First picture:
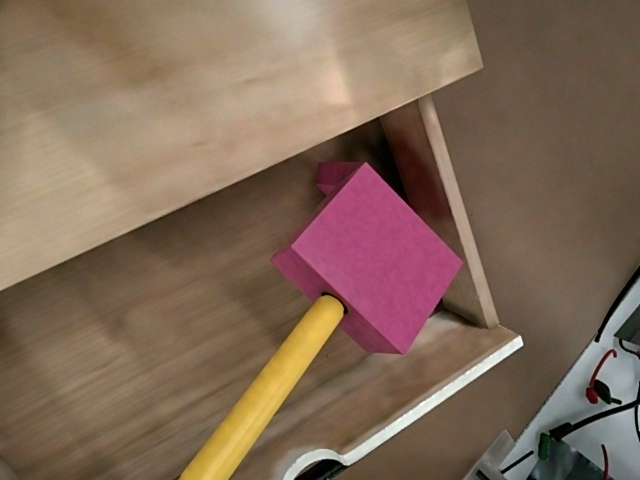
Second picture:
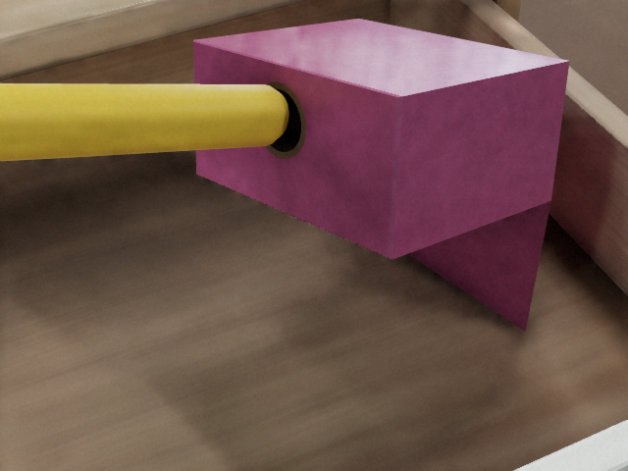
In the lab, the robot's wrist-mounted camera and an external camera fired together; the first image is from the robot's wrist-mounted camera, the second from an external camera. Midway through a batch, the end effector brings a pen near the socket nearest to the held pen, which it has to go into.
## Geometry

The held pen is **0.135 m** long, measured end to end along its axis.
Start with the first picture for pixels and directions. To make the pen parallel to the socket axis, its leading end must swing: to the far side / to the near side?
near side
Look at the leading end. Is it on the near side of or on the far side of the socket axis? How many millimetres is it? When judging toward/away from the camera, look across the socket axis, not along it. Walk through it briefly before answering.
The first picture: leading end at (333, 303), socket at (334, 303)
The second picture: leading end at (273, 114), socket at (279, 121)
Let g be the gap along the axis, d the offset away from the first picture's camera, and s the offset to the right in the first picture
s ≈ -0.4 mm
In the first picture it looks 0.6 mm out along the axis: 0.95 g + 0.32 d = 0.6
In the second picture it looks -1.8 mm across the axis (down is positive): 1.0 d + 0.07 s = -1.8
Solving: g = 1.2 mm, d = -1.8 mm
=> near side, 1.8 mm
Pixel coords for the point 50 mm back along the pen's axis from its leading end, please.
(269, 391)
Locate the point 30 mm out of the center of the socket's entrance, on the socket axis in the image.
(296, 352)
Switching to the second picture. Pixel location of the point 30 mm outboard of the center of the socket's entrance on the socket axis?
(175, 143)
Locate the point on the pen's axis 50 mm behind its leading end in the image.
(84, 119)
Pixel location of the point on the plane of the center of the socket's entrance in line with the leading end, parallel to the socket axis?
(277, 113)
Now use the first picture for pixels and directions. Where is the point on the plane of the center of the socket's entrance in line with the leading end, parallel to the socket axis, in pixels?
(334, 301)
